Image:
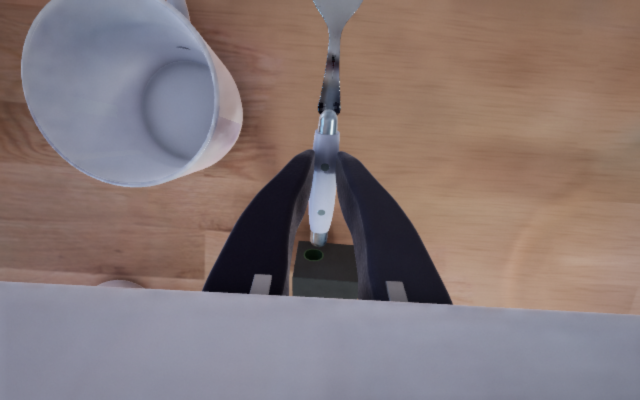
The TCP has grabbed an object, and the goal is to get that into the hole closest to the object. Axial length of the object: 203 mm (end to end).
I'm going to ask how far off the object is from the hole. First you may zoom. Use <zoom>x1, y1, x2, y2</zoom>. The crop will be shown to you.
<zoom>280, 180, 380, 280</zoom>
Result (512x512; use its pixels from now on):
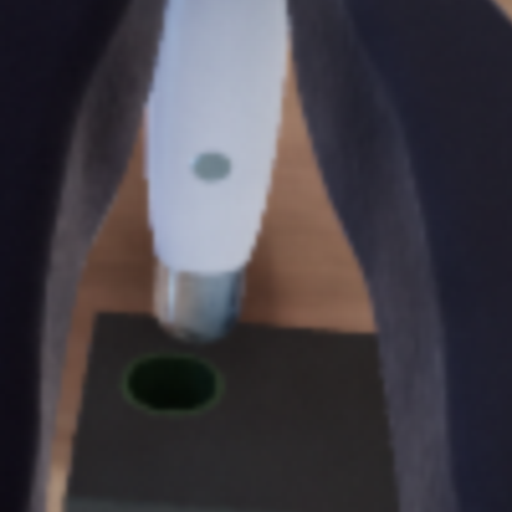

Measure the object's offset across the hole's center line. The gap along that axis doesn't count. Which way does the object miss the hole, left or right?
right

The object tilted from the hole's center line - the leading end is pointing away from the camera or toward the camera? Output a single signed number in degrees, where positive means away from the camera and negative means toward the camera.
+1
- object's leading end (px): [196, 335]
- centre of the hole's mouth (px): [172, 384]
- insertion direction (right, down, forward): [-0.06, 0.80, 0.60]
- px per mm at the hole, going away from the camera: 5.0
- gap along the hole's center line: 11.1 mm
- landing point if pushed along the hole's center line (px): [191, 385]
